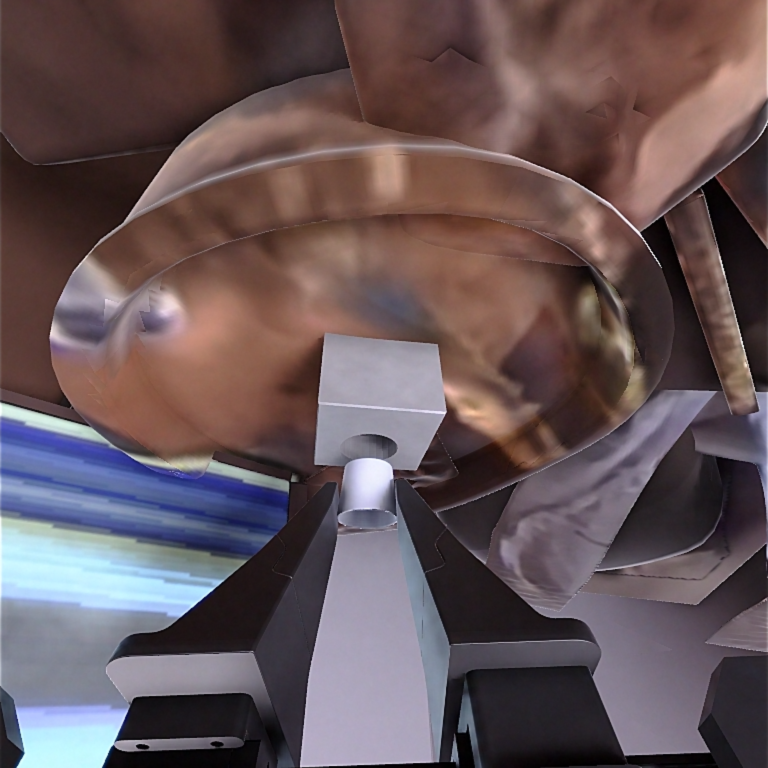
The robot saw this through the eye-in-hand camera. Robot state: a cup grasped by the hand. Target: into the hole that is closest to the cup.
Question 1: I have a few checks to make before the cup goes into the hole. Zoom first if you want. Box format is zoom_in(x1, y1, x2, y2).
zoom_in(310, 410, 450, 550)
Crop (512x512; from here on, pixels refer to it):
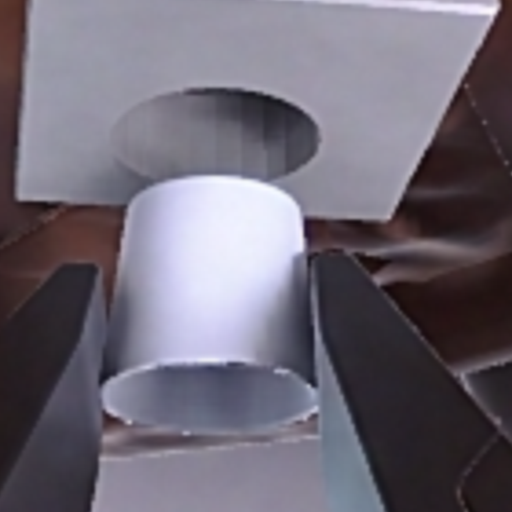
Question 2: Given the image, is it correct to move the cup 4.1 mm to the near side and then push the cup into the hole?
Yes. It's already straight, so go ahead.
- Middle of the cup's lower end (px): (214, 212)
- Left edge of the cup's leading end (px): (125, 211)
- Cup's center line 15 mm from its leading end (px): (211, 354)
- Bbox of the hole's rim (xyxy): [109, 87, 321, 189]
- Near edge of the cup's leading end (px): (214, 172)
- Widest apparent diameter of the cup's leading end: 177 px
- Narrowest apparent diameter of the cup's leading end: 76 px
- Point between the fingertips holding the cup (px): (225, 282)
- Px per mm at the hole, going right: 9.6
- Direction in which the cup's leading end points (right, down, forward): [0.00, -0.81, 0.59]
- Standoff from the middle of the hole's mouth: 6.1 mm
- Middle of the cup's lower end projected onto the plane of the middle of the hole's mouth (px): (214, 159)
